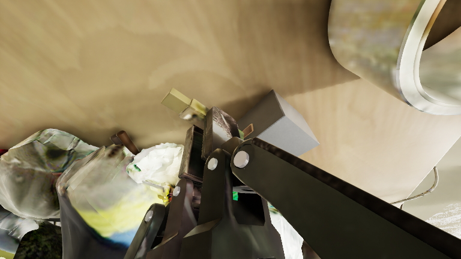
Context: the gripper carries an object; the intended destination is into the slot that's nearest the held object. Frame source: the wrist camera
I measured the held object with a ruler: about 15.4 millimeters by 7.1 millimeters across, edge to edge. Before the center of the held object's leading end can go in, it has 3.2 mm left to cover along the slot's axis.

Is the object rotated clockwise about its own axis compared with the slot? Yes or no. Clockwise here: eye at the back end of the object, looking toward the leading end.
yes
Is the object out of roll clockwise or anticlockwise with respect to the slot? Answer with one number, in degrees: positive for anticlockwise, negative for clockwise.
-13.2
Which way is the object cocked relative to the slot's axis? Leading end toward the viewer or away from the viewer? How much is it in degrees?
away, 7.2 degrees
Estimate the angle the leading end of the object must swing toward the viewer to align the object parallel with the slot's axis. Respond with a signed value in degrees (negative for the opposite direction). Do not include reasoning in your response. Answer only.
7.2
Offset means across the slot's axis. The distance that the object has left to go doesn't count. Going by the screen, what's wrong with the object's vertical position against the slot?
It's low
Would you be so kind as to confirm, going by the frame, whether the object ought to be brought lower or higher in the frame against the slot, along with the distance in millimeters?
Higher, 6.9 mm
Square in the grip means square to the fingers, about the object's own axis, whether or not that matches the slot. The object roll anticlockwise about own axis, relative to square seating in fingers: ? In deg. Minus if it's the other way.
-15.0
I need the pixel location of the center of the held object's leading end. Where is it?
[236, 139]
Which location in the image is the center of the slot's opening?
[244, 133]
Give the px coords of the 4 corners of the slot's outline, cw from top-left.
[237, 136], [251, 124], [252, 131], [237, 143]
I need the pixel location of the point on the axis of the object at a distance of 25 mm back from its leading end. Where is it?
[210, 123]
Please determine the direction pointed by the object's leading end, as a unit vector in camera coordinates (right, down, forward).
[0.71, 0.47, 0.52]
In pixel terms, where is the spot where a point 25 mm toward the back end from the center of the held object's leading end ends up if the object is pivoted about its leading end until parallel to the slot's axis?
[208, 123]
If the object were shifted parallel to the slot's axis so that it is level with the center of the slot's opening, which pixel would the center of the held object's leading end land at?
[239, 141]
